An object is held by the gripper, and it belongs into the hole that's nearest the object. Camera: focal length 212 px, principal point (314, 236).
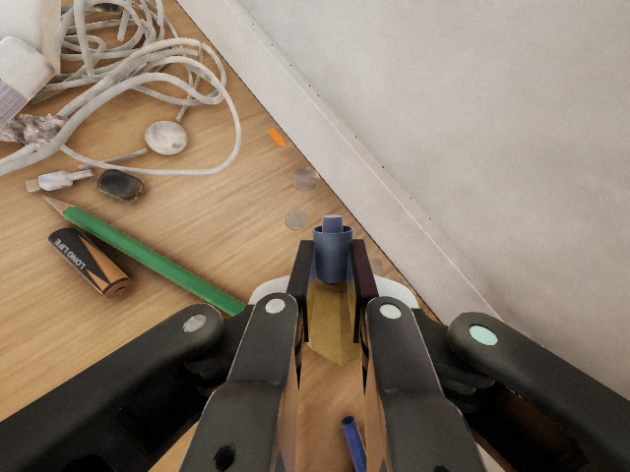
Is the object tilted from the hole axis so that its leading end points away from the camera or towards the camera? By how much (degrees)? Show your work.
If it were straight, the object would be seen about 64° from end-on
It's seen about 66° from end-on
Its back end leans 66 - 64 = 2° away from the camera, so its leading end points towards the camera
=> towards, 2 deg
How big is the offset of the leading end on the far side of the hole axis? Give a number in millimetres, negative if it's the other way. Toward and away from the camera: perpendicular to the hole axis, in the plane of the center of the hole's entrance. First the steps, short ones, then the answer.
Leading end at (332, 276), hole at (340, 275)
Gap along the axis ≈ 7.2 mm
Pushed straight in, it lands at (333, 289)
Its miss has a component of 14.2 px towards the camera
Scale that way ≈ 0.93 px/mm
Offset = 14.2 / 0.93 = 15.3 mm
=> -15.3
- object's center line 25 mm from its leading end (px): (332, 223)
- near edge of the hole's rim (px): (341, 286)
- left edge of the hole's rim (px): (318, 275)
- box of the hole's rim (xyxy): [318, 266, 362, 286]
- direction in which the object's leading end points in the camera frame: [0.03, 0.97, 0.24]
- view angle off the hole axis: 64 deg
